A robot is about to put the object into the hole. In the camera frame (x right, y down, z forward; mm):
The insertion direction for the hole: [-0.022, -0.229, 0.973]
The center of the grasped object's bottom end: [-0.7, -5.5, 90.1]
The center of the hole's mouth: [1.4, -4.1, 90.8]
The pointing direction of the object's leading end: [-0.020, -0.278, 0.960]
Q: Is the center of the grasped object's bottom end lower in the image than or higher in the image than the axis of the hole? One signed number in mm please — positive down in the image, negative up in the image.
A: -1.6
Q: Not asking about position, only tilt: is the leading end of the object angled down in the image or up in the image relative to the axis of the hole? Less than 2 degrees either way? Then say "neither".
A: Up
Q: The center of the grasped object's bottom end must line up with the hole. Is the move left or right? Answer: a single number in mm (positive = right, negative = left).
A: 2.1
